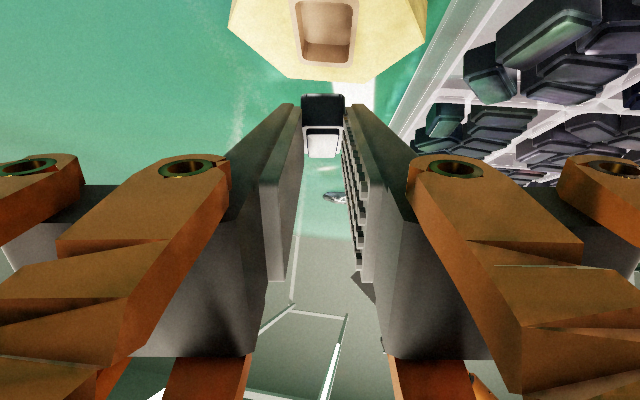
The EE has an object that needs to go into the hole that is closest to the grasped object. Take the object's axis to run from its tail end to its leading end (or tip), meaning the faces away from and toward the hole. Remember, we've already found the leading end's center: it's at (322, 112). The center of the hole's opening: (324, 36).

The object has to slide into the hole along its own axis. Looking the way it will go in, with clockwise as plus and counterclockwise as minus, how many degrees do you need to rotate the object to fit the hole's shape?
-3°
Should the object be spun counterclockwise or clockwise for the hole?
Counterclockwise
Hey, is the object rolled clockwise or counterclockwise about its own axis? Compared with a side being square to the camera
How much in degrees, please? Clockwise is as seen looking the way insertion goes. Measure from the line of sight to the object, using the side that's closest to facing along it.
1 degree clockwise
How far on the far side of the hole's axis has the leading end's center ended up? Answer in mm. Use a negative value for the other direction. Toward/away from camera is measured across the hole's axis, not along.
5.5
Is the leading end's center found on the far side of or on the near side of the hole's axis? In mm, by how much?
5.5 mm to the far side
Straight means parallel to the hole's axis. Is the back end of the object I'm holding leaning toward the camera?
Yes.
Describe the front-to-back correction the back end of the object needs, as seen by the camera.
Leaning away from the camera
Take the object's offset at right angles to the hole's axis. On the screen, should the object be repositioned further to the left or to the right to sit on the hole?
It should be repositioned further to the left.
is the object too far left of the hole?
no
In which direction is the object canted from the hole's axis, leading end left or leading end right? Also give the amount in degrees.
6 degrees left
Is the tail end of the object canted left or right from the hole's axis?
Right
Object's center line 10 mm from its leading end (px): (322, 138)
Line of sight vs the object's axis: 64 degrees
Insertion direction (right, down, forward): [0.11, -0.98, 0.15]
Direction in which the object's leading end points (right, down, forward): [0.00, -0.98, 0.18]
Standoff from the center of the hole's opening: 25.7 mm
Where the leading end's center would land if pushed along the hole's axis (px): (329, 46)
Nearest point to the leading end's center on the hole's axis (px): (316, 104)
